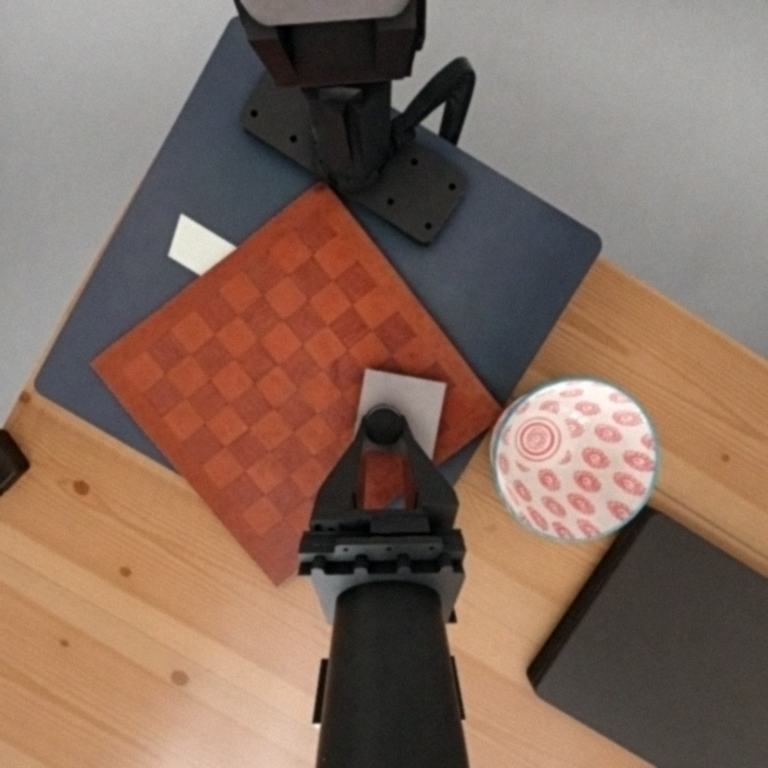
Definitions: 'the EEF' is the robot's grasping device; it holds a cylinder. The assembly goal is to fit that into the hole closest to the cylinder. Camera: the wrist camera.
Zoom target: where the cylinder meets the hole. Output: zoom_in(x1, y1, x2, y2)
zoom_in(340, 360, 440, 460)
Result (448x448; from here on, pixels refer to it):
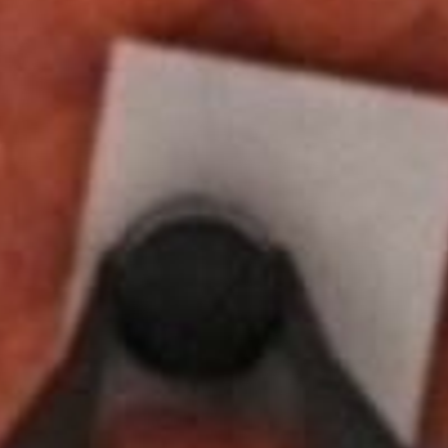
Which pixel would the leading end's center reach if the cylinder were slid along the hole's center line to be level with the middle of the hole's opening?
[196, 273]
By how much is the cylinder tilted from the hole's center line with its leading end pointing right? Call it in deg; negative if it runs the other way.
0
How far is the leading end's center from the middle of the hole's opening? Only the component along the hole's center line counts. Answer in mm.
Hard to tell when looking along the axis: about 0 to 12 mm. A look from the side would help.
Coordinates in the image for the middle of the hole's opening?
[195, 283]
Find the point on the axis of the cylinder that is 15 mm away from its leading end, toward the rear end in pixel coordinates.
[196, 292]
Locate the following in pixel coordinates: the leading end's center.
[196, 275]
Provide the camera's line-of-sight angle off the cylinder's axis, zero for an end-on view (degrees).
11
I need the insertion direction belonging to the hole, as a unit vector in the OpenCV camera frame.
[0.00, -0.04, 1.00]
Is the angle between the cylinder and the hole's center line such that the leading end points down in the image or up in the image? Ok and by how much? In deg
0°
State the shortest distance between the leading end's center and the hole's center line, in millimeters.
1.9
